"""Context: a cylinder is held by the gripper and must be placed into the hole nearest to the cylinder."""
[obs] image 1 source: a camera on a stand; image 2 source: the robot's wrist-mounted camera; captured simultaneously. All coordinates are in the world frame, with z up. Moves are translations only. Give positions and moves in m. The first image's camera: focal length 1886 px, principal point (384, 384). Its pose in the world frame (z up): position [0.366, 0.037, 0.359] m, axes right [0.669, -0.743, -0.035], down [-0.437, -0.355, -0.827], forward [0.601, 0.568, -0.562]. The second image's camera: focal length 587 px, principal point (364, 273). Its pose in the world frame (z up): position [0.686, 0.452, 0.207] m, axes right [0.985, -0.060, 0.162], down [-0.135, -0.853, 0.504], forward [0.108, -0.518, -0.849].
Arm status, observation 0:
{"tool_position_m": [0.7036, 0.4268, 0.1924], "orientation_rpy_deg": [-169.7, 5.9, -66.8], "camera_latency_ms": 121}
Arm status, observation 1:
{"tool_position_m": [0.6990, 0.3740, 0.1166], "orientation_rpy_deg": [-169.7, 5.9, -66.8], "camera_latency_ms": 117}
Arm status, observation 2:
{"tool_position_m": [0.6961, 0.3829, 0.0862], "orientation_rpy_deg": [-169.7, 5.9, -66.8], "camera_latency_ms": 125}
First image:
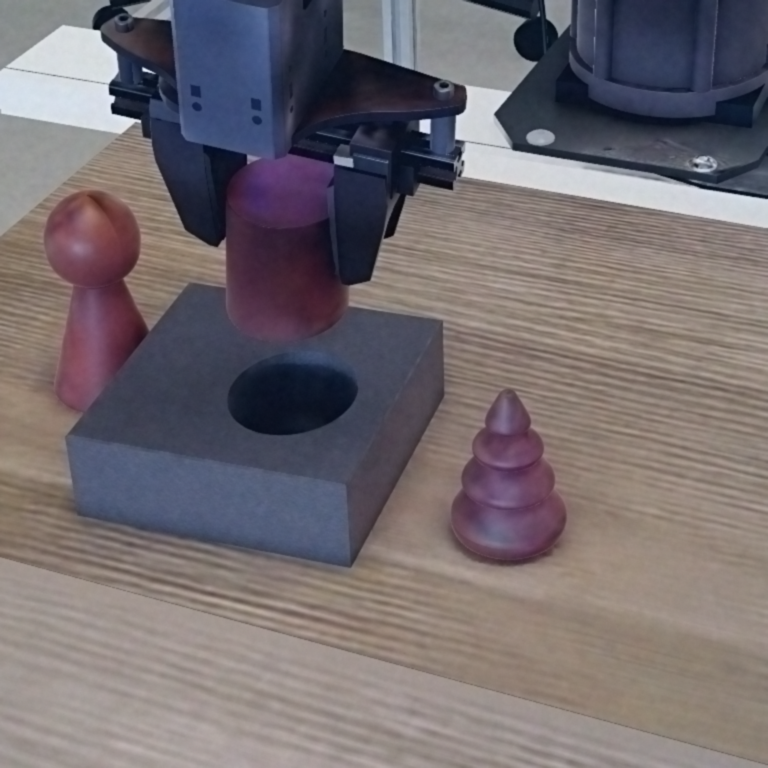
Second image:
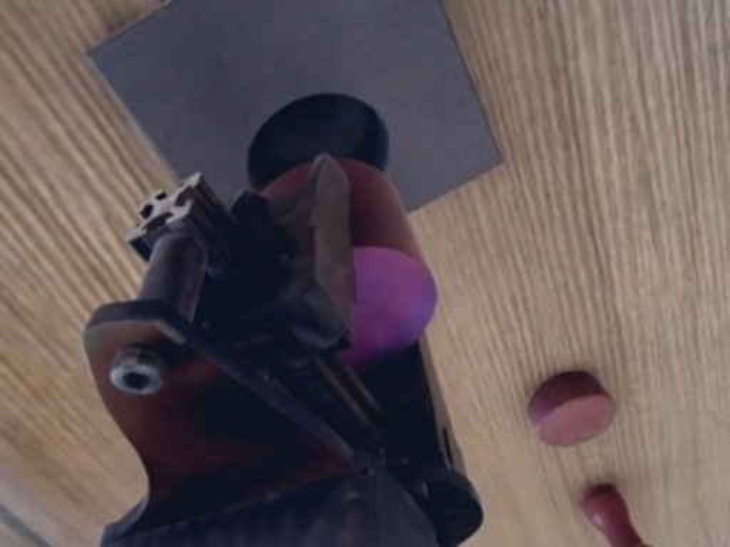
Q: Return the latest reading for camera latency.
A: 125 ms

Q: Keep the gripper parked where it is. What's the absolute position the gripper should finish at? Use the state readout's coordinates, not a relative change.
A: [0.6961, 0.3829, 0.0862]

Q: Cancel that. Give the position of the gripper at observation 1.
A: [0.6990, 0.3740, 0.1166]

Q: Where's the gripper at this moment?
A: [0.6961, 0.3829, 0.0862]

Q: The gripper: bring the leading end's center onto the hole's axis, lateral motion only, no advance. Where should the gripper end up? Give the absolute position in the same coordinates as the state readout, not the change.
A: [0.6991, 0.3869, 0.0862]
